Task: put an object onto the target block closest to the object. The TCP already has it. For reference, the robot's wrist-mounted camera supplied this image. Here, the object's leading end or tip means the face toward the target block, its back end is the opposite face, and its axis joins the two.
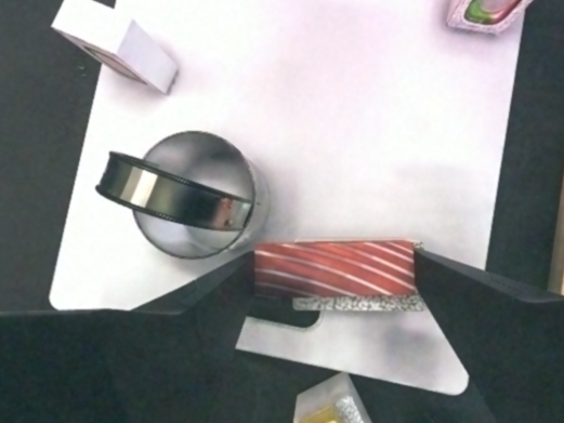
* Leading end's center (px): [333, 265]
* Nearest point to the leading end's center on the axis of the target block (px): [359, 278]
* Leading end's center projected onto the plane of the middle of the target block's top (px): [332, 263]

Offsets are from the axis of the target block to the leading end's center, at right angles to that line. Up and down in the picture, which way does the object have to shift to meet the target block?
Down
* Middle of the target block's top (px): [358, 276]

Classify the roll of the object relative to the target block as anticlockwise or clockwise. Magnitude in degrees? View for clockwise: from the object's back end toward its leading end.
Anticlockwise, 1°

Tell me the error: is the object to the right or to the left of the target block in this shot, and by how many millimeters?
To the left, 13 millimeters

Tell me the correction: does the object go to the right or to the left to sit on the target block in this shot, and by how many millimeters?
To the right, 13 millimeters

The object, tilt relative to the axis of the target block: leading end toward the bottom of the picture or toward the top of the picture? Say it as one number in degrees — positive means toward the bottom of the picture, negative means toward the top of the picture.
0

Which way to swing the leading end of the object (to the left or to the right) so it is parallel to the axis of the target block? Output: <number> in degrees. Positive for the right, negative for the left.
4

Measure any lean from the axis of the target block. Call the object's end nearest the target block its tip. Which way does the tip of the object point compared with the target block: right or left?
Left
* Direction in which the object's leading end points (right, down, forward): [-0.05, 0.05, 1.00]
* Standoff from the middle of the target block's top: 5 mm
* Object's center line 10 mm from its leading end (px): [335, 269]
